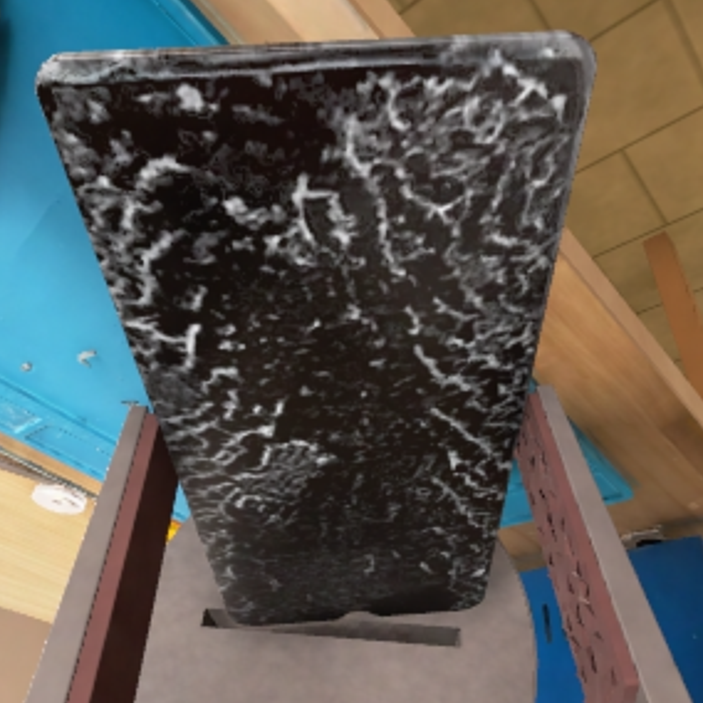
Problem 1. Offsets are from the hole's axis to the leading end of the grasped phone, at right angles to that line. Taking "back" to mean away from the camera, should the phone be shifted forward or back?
forward
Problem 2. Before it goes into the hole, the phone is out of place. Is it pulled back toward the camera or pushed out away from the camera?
Pushed out
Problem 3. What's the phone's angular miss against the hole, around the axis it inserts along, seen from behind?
8 degrees counterclockwise
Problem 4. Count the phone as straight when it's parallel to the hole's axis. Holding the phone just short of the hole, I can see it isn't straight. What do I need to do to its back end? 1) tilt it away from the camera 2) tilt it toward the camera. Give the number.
2
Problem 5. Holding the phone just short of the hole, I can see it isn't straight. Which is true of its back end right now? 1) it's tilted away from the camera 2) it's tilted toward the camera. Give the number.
1
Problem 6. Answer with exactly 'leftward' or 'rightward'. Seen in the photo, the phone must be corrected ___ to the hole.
leftward
